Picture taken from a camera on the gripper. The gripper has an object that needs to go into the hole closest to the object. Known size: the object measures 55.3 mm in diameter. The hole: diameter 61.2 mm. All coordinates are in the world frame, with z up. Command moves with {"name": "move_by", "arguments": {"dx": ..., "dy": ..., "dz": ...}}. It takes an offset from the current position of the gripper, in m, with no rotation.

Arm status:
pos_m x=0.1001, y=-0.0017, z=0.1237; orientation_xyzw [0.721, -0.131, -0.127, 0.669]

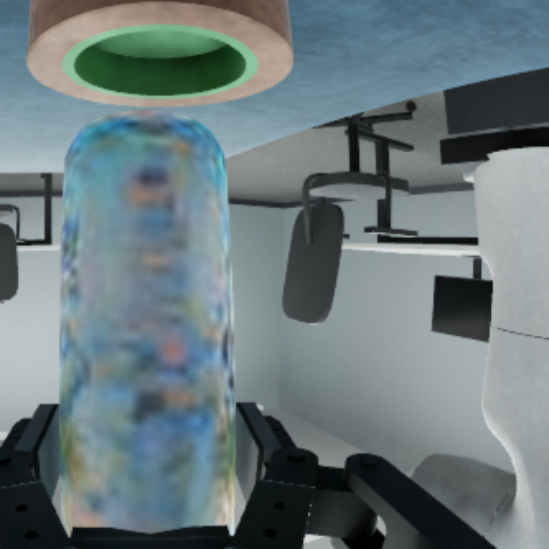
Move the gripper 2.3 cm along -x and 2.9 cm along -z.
{"name": "move_by", "arguments": {"dx": -0.0230, "dy": 0.0000, "dz": -0.0290}}
